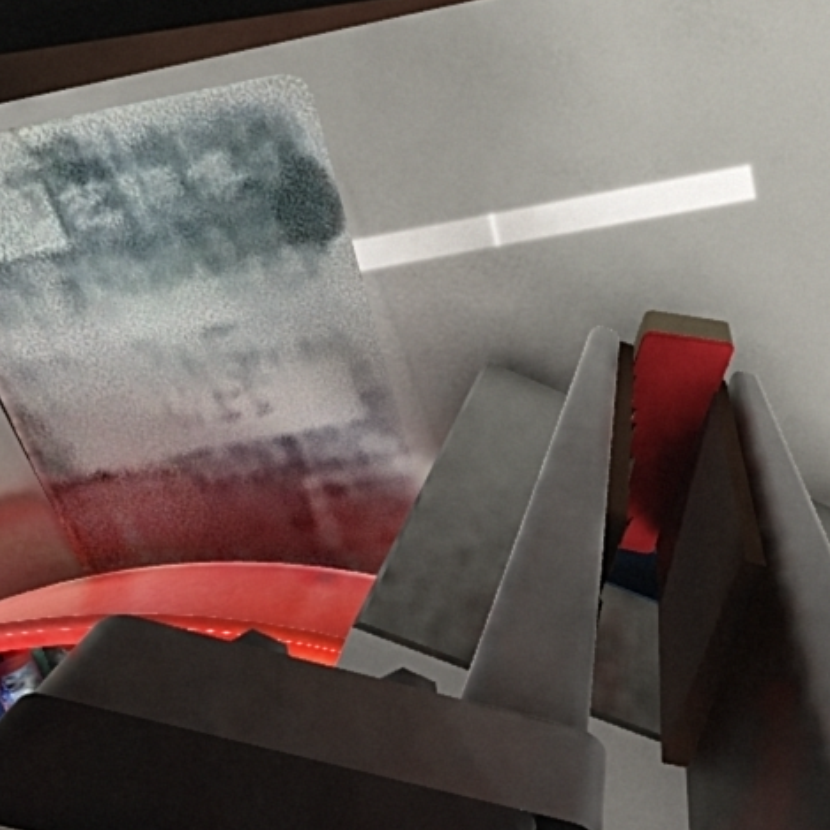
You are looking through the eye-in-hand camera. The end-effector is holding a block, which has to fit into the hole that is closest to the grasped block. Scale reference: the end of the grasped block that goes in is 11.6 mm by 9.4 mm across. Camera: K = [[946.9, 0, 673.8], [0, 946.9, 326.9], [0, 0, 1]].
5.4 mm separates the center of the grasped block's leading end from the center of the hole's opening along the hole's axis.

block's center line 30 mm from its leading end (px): [678, 348]
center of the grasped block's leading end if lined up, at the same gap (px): [646, 538]
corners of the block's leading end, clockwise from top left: [579, 504], [650, 523], [649, 560], [574, 539]
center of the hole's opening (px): [631, 566]

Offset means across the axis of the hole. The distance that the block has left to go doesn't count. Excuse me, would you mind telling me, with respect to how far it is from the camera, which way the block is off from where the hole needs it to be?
Too near the camera

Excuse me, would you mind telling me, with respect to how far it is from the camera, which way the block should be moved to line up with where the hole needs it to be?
Farther from the camera
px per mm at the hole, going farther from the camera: 3.8

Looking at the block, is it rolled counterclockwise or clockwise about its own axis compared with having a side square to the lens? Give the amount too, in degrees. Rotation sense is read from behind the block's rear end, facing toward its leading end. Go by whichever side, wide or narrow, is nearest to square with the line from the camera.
counterclockwise, 8.5°

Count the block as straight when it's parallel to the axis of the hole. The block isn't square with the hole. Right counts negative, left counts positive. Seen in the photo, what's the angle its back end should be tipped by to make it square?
-7.2°
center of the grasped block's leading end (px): [613, 531]
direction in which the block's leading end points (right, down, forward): [-0.31, 0.89, 0.32]
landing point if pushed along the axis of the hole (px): [598, 560]
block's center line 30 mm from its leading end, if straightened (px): [704, 359]
